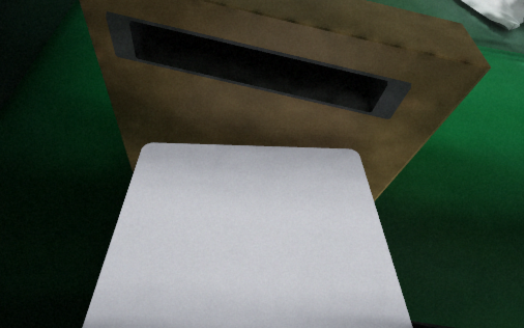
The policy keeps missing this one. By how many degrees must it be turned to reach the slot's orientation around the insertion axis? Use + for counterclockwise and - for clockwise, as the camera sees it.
-5°

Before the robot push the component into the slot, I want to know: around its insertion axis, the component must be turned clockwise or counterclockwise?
Clockwise

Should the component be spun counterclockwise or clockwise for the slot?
Clockwise

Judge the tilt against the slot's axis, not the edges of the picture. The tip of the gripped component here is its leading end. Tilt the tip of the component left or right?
Right

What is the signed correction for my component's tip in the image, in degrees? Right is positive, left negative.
10°

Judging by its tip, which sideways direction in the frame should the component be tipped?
Right

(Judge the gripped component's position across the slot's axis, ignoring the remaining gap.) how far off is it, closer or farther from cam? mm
farther, 26.0 mm

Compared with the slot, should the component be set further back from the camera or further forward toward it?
Further forward

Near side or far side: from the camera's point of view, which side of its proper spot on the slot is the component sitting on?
Far side
